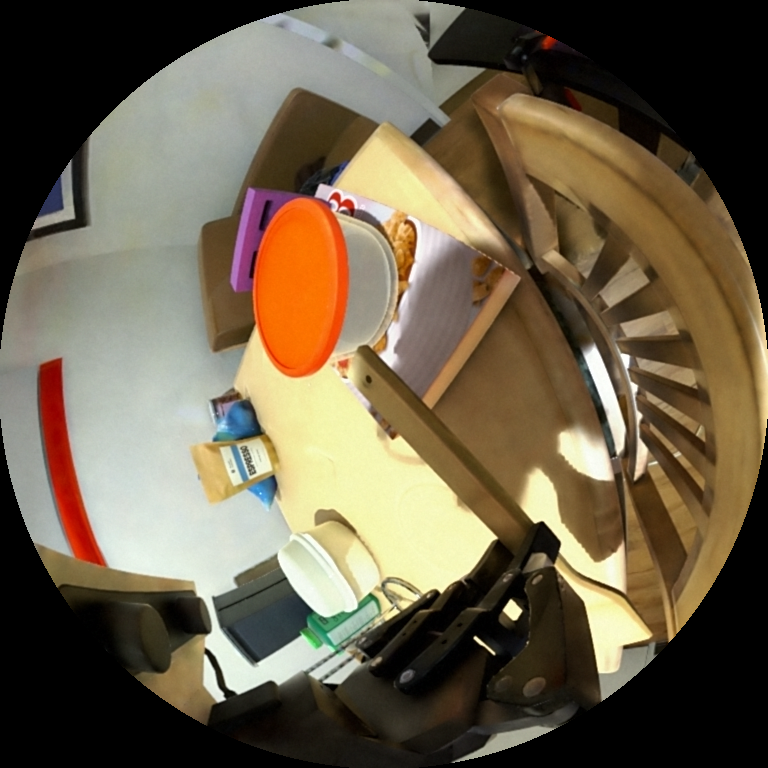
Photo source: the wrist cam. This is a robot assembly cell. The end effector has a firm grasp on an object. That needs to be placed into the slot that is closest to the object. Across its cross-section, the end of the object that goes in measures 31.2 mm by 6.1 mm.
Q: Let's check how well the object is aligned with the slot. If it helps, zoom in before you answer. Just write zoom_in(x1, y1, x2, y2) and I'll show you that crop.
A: zoom_in(190, 220, 560, 590)
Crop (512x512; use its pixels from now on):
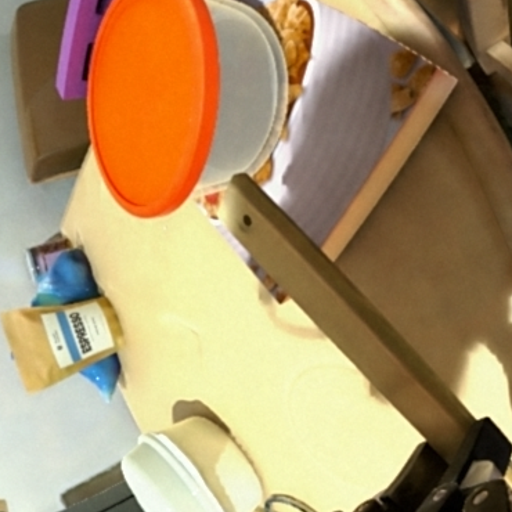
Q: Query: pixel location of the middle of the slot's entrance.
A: (89, 62)
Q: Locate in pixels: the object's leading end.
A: (228, 194)
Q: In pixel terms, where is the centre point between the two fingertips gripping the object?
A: (465, 443)
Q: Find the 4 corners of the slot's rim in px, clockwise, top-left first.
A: (88, 42), (98, 42), (91, 80), (81, 81)
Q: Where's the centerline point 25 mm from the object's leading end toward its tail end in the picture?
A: (261, 231)
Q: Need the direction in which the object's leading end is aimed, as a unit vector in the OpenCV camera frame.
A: [-0.63, -0.69, 0.36]
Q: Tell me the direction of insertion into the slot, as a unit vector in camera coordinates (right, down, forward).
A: [-0.61, -0.69, 0.39]
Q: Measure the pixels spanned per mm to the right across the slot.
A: 1.2
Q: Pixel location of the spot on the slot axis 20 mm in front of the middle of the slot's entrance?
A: (96, 72)
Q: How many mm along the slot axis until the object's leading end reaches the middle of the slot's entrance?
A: 187.3 mm
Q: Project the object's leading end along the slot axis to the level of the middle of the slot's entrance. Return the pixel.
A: (101, 43)
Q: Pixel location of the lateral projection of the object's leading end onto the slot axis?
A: (207, 222)
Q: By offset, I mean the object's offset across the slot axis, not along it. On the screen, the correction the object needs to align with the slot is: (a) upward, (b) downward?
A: (b) downward
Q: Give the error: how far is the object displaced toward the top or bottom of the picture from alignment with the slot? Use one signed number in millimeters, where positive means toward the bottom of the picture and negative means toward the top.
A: -11.4 mm
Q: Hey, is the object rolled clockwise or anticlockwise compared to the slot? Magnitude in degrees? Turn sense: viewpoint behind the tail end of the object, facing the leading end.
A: 3.5 deg anticlockwise
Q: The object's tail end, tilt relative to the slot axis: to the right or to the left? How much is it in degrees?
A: 1.8 deg right
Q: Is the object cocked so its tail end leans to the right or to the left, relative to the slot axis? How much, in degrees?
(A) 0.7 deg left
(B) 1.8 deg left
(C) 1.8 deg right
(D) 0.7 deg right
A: C
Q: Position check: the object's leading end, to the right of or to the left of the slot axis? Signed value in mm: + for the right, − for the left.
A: 14.1
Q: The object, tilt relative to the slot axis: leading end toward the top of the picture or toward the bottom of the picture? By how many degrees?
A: 1.3 deg up
